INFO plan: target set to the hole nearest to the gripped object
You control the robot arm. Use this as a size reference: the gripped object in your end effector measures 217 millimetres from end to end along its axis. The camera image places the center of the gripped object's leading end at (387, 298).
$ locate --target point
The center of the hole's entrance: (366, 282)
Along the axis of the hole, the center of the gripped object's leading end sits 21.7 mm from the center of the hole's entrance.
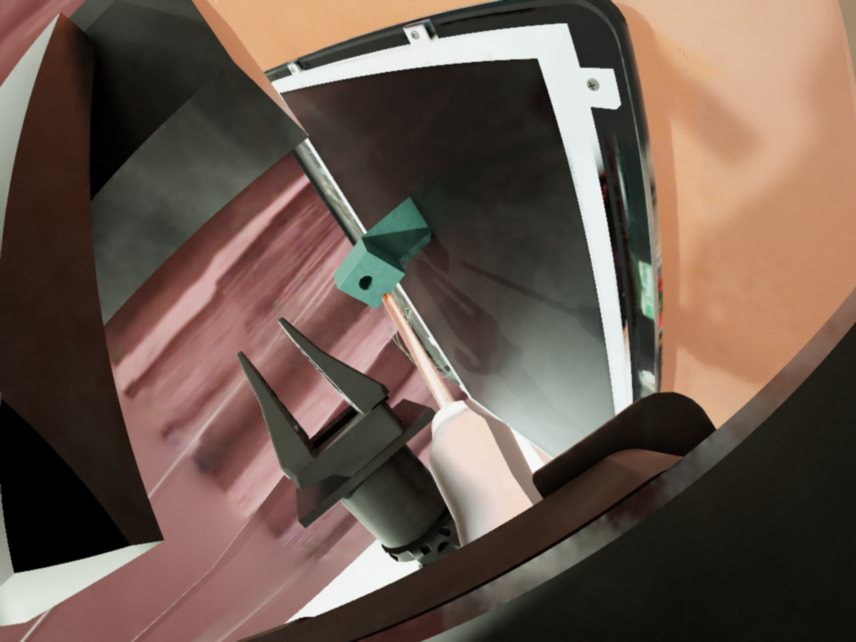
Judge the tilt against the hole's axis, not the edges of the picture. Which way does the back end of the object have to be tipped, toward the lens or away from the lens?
Away from the lens
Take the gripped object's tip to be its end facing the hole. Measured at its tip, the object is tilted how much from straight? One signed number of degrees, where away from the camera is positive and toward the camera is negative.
+7°
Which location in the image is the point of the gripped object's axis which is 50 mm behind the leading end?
(409, 344)
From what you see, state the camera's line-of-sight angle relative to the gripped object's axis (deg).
28°
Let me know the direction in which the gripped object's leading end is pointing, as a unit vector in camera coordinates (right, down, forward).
[-0.29, -0.47, 0.83]
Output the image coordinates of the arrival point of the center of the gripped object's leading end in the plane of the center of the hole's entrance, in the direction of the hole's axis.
(378, 278)
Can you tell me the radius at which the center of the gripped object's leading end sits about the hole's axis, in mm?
7.5 mm
